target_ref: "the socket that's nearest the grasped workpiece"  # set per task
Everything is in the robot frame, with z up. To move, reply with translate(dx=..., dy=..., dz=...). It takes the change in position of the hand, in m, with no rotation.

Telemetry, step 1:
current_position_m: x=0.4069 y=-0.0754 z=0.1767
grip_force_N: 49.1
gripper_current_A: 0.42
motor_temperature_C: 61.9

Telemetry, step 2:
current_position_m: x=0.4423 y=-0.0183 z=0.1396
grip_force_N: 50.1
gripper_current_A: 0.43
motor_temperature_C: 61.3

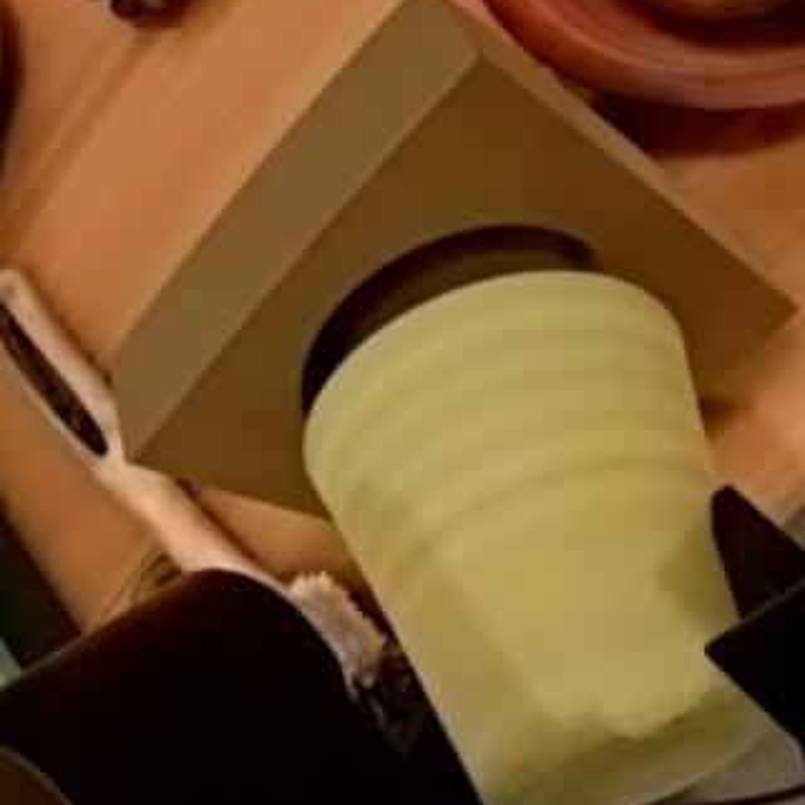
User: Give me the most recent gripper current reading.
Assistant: 0.43 A
